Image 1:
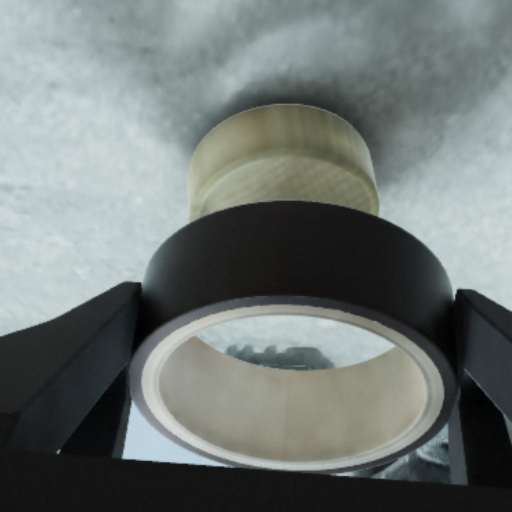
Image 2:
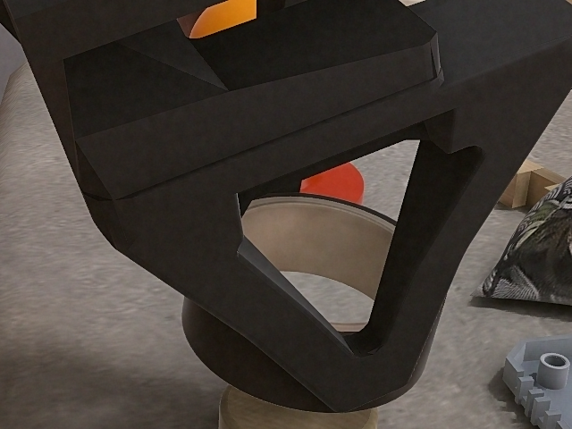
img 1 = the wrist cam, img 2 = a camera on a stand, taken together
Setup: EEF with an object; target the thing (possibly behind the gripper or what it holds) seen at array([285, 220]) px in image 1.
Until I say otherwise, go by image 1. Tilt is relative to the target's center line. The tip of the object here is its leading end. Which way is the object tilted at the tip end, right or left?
Right

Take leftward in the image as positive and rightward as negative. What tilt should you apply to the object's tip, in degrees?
9°

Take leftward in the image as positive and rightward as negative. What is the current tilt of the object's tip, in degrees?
-9°

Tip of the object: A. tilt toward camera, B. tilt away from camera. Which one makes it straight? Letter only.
B

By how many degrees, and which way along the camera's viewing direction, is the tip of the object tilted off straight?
3° toward the camera
